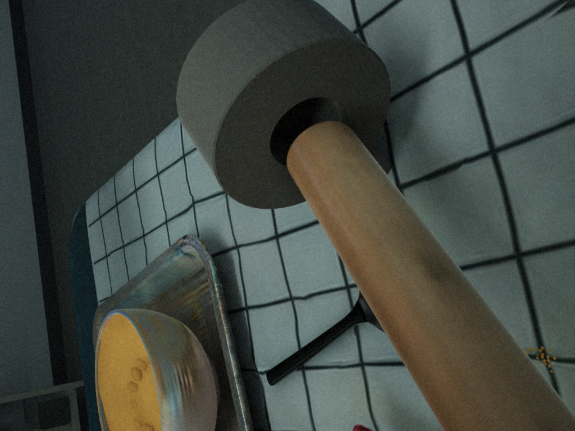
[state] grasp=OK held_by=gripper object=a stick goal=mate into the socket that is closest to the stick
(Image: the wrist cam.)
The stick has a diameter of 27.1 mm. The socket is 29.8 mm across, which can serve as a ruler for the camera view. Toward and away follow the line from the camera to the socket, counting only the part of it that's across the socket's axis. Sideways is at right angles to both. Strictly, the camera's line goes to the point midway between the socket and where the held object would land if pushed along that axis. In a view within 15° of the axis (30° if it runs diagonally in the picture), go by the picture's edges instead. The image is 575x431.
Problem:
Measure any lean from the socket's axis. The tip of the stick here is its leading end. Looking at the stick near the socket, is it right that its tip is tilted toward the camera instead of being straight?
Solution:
No
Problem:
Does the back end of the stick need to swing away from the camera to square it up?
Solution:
Yes
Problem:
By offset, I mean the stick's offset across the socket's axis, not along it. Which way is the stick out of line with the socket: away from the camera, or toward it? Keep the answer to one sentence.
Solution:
It is out of line away from the camera.
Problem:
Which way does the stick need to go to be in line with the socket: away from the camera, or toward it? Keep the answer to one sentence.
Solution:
It needs to go toward the camera.
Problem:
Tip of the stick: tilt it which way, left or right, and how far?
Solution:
4° to the left
